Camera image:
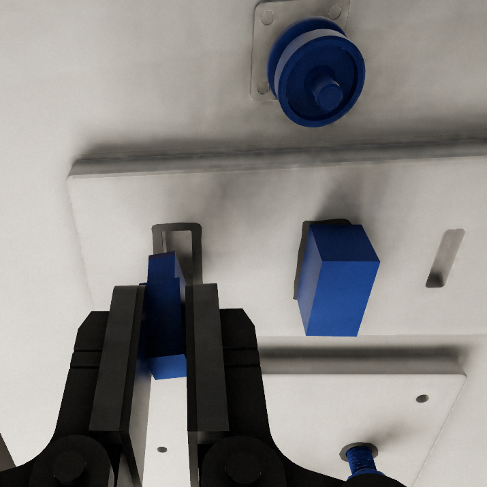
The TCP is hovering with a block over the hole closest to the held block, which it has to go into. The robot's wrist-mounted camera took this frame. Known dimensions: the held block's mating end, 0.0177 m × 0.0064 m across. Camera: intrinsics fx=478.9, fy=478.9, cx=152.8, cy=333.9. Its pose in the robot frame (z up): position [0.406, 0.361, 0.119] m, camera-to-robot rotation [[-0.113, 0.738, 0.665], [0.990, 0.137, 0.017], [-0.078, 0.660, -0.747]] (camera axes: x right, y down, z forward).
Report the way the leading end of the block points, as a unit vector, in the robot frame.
[-0.23, -0.07, -0.97]
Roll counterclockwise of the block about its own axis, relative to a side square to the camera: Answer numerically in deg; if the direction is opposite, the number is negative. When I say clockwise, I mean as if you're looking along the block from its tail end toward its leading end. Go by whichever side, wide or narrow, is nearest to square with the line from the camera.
+15
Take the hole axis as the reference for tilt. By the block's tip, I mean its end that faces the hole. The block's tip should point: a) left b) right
b
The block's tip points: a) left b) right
a
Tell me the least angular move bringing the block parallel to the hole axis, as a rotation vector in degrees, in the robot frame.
[4, -13, 0]
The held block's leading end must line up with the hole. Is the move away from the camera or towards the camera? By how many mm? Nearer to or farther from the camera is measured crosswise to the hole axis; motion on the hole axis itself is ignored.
0.4 mm towards
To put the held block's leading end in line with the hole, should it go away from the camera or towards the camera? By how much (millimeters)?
0.4 mm towards
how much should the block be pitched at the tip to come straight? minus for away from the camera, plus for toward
-14°
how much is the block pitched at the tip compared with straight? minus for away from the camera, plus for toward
+14°
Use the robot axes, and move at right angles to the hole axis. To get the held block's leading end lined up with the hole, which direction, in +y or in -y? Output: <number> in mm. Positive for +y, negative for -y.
+1.6
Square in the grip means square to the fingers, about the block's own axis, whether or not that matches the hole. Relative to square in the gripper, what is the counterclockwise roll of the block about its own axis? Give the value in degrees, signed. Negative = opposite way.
+11
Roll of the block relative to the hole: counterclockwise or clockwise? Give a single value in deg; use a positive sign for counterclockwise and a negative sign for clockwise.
+10
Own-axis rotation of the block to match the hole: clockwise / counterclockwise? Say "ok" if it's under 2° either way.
Clockwise
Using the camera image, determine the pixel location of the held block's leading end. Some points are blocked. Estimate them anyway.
[170, 277]
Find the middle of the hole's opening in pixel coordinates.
[178, 264]
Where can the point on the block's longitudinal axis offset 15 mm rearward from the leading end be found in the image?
[169, 327]
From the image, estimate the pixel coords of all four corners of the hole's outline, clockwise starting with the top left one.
[161, 231], [191, 230], [193, 295], [166, 295]
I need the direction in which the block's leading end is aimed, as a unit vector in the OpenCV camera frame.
[0.04, -0.82, 0.57]
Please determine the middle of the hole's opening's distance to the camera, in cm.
12.4 cm
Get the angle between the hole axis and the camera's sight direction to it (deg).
33
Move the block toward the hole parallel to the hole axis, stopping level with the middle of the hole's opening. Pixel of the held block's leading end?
[171, 265]
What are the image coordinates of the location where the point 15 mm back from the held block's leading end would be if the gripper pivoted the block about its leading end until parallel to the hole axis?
[167, 316]
